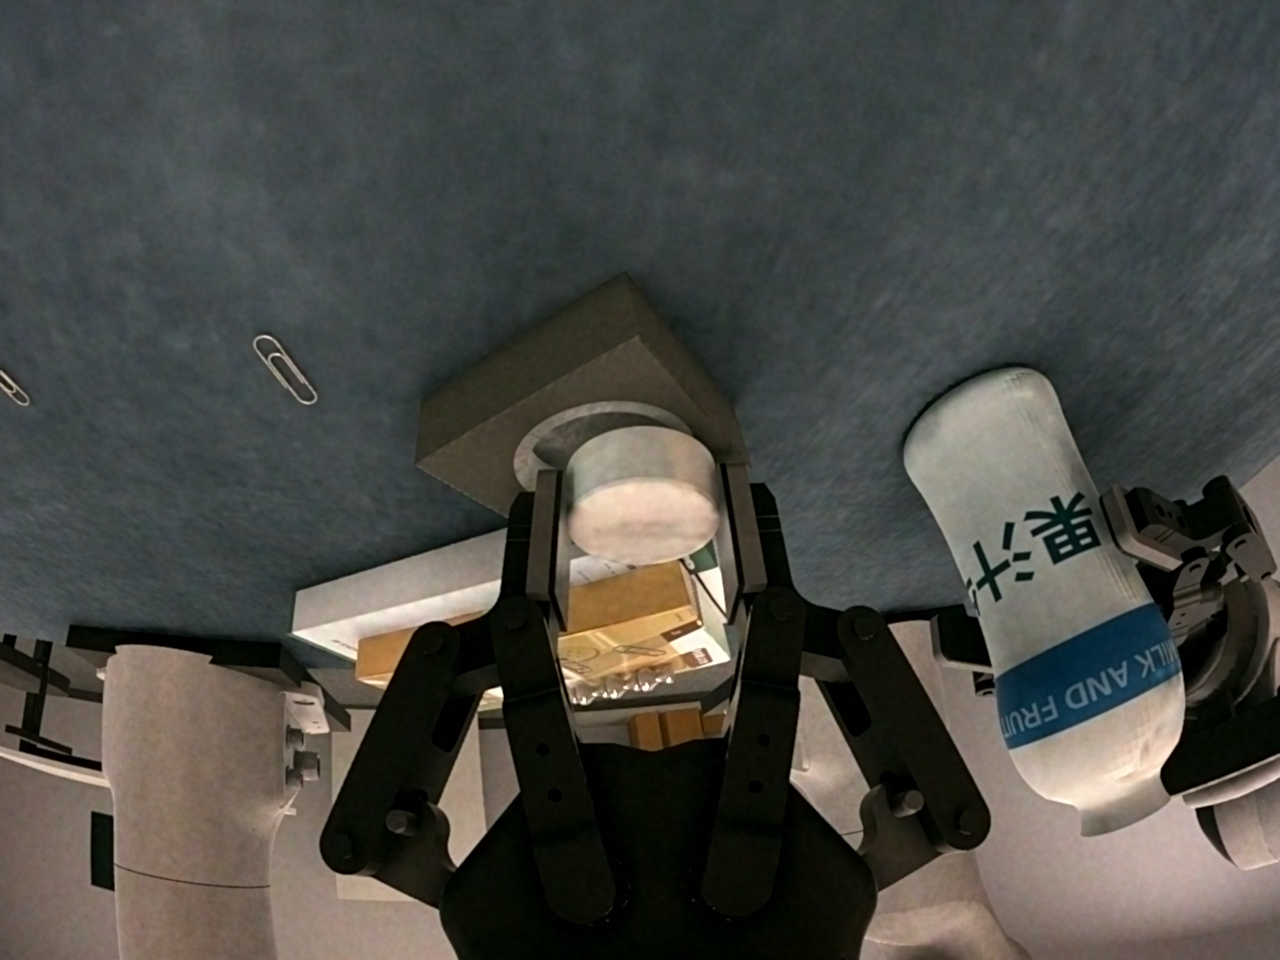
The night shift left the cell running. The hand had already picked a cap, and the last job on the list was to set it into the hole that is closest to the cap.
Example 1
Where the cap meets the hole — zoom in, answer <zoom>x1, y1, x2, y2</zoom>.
<zoom>420, 210, 840, 630</zoom>
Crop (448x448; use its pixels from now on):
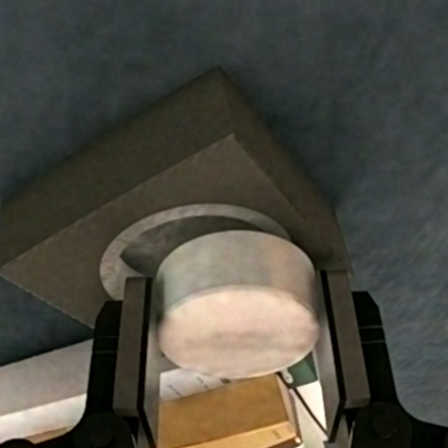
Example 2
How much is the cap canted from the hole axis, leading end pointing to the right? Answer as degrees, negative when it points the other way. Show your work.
Leading end at (235, 283)
10 mm back along its center line: (237, 315)
If it were straight, that would be at (241, 316)
The difference has a component of 4.0 px to the left
At about 4.06 px/mm, that's 4.0 / 4.06 = 1.0 mm
Its back end leans asin(1.0 / 10) = 6° that way, so its leading end points to the right
Answer: 6
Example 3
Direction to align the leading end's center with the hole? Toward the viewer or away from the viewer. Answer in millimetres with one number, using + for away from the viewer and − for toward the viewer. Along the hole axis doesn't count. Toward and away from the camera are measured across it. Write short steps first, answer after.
Leading end at (235, 283), hole at (197, 269)
Gap along the axis ≈ 2.8 mm
Pushed straight in, it lands at (234, 274)
Its miss has a component of 11.0 px away from the viewer
Scale that way ≈ 2.24 px/mm
Offset = 11.0 / 2.24 = 4.9 mm
Answer: -4.9
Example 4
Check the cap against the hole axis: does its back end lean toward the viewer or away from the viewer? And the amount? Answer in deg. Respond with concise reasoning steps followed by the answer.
If it were straight, the cap would be seen about 57° from end-on
It's seen about 52° from end-on
Its back end leans 57 - 52 = 5° toward the viewer, so its leading end points away from the viewer
Answer: 5° toward
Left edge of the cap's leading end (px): (157, 289)
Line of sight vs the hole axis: 55°
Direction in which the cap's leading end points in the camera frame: [-0.04, -0.79, 0.61]
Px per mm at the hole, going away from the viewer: 2.3
